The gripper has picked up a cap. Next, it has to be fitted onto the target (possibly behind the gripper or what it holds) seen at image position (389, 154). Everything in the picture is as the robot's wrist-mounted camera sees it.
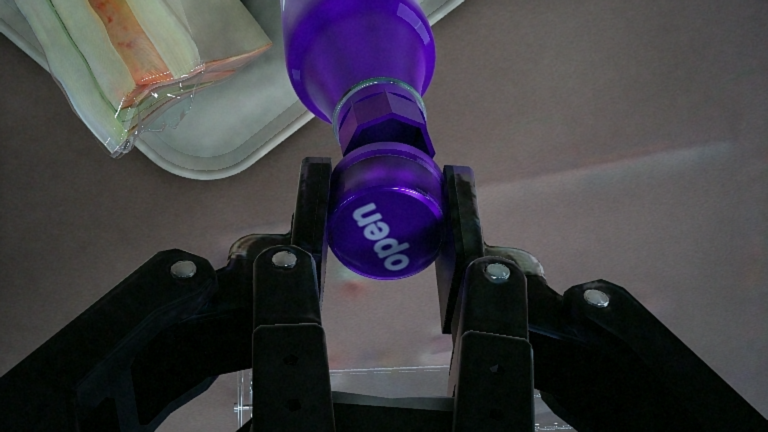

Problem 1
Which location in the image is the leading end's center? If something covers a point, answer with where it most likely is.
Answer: (387, 193)

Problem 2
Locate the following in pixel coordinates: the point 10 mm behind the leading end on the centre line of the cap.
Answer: (386, 217)

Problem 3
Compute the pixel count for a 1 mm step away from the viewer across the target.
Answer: 3.3

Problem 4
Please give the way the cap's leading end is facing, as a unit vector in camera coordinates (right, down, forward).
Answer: [0.01, -0.58, 0.82]

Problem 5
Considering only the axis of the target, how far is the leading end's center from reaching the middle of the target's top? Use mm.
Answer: 13.2 mm

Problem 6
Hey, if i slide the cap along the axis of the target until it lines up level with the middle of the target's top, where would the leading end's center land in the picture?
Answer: (379, 166)

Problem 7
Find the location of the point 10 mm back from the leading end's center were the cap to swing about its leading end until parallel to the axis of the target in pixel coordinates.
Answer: (393, 216)

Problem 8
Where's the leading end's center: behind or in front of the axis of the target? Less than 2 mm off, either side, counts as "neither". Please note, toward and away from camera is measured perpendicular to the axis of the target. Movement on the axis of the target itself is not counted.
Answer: Behind

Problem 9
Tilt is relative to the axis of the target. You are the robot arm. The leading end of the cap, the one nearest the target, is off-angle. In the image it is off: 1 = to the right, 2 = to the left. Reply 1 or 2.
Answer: 1

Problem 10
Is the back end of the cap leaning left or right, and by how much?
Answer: Left, 8°

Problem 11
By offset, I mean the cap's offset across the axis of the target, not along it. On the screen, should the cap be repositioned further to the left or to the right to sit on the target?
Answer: It should be repositioned further to the right.
